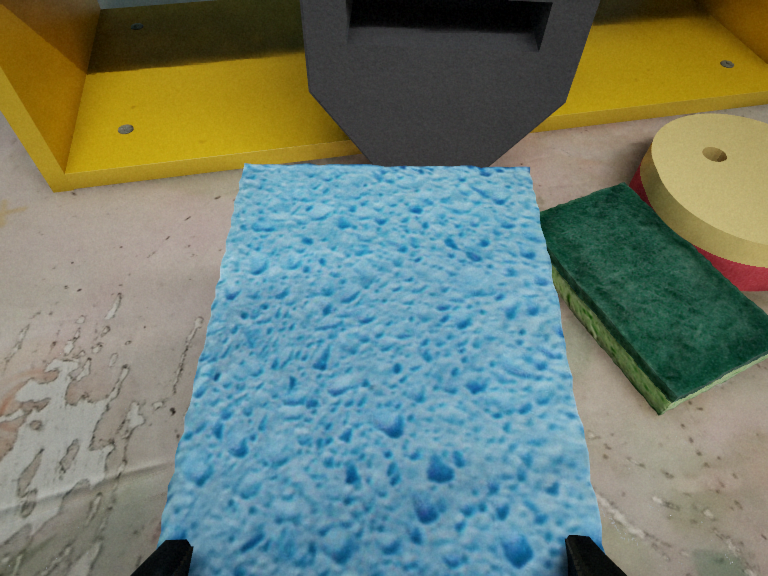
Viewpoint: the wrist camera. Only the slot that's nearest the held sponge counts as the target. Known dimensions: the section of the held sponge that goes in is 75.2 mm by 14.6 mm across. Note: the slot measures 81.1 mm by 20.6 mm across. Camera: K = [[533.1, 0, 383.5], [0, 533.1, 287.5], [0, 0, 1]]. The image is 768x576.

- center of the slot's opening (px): (445,24)
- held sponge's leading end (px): (386,182)
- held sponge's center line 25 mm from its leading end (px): (384,254)
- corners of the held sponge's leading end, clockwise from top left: (243,161), (529,163), (518,201), (254,198)
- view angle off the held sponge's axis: 44.5 degrees
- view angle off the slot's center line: 27.0 degrees
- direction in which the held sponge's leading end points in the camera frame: [0.01, -0.83, 0.56]
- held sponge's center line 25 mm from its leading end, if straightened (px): (382,251)
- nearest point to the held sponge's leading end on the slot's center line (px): (458,210)
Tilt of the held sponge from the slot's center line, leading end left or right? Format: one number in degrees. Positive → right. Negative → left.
-1.2
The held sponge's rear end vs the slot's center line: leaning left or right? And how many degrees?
1.2 degrees right
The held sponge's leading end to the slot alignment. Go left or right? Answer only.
right
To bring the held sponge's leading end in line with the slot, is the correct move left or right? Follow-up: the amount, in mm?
19.9 mm right
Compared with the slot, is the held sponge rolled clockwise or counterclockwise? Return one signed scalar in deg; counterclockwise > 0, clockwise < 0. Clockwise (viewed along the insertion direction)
1.3
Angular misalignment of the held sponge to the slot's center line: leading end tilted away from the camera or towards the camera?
towards
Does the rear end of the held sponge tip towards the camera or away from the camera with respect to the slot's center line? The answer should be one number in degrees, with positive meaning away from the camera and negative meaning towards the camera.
2.7
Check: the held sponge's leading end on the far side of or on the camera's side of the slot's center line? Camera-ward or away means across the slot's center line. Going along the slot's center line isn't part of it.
camera's side
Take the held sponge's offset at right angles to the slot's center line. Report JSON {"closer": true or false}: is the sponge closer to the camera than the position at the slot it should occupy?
{"closer": true}
